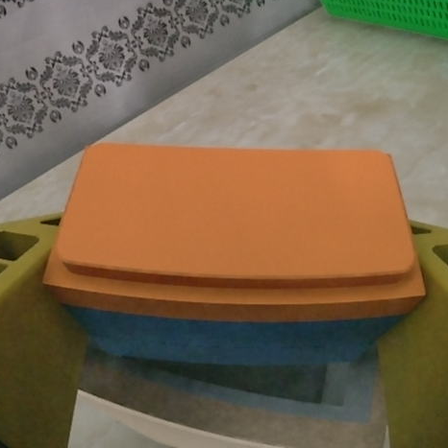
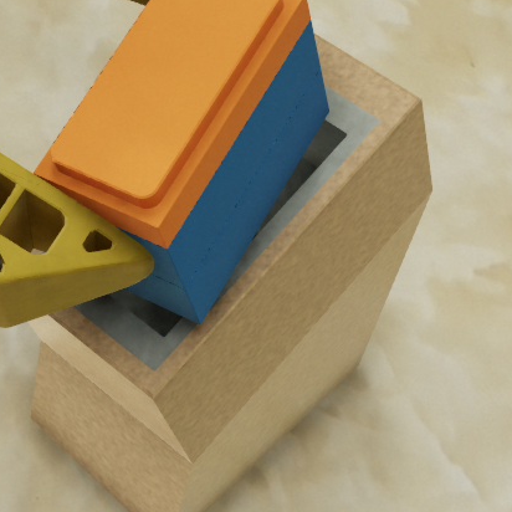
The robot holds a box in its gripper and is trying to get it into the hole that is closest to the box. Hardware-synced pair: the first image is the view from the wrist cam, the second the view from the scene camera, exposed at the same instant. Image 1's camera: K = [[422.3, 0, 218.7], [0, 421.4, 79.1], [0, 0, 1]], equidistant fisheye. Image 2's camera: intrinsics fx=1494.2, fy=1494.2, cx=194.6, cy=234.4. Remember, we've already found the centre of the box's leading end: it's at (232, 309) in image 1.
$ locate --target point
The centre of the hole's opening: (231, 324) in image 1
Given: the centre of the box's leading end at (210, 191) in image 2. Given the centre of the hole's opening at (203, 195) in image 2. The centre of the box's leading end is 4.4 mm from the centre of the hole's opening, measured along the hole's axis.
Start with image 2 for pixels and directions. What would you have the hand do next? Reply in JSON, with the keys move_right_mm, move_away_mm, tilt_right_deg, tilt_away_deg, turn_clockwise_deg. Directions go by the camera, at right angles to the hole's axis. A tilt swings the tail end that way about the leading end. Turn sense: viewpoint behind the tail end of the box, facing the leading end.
{"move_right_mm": -2.0, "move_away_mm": 2.4, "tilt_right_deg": -1, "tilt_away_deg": 0, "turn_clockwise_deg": 12}
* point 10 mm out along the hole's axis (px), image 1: (232, 313)
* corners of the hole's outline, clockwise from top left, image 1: (138, 242), (358, 288), (343, 406), (93, 346)
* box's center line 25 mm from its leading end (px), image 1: (234, 272)
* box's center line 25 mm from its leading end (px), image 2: (191, 137)
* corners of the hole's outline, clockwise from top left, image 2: (239, 64), (348, 134), (164, 337), (58, 255)
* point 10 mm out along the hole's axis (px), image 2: (195, 175)
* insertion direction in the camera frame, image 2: [0.20, 0.46, 0.87]
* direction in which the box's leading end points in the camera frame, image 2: [0.19, 0.46, 0.87]
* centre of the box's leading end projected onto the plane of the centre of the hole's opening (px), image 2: (214, 199)
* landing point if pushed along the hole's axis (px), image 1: (231, 314)
